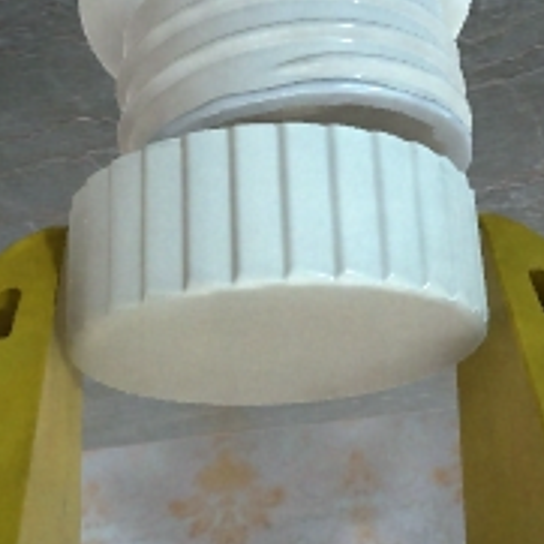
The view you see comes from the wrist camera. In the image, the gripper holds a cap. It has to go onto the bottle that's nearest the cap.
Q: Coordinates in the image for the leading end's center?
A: (275, 219)

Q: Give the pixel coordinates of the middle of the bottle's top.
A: (302, 182)

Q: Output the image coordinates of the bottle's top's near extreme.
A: (294, 91)

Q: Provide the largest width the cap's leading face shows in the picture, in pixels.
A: 403 px

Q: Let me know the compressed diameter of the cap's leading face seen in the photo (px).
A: 165 px

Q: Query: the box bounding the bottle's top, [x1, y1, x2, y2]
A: [126, 91, 474, 250]

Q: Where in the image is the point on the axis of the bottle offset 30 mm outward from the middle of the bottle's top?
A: (339, 473)

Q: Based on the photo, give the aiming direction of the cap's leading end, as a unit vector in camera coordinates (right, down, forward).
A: [-0.08, -0.91, 0.41]

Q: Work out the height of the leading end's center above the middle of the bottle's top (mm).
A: 3 mm

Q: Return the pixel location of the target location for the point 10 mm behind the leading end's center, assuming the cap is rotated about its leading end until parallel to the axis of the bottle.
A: (285, 309)

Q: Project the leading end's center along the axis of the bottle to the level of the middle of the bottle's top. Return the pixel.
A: (273, 197)

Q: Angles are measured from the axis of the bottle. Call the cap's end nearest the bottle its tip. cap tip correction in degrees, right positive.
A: -4

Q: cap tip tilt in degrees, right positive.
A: 4

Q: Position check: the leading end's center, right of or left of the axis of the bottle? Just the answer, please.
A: Left

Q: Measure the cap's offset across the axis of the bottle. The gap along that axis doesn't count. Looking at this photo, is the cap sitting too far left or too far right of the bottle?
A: It's sitting too far left.

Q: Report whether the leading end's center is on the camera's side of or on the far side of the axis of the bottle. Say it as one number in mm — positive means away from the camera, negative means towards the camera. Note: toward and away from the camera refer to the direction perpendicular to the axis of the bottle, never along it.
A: +3

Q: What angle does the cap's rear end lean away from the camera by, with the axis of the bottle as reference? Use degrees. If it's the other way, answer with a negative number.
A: 0

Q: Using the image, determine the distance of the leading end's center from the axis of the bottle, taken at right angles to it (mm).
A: 4 mm
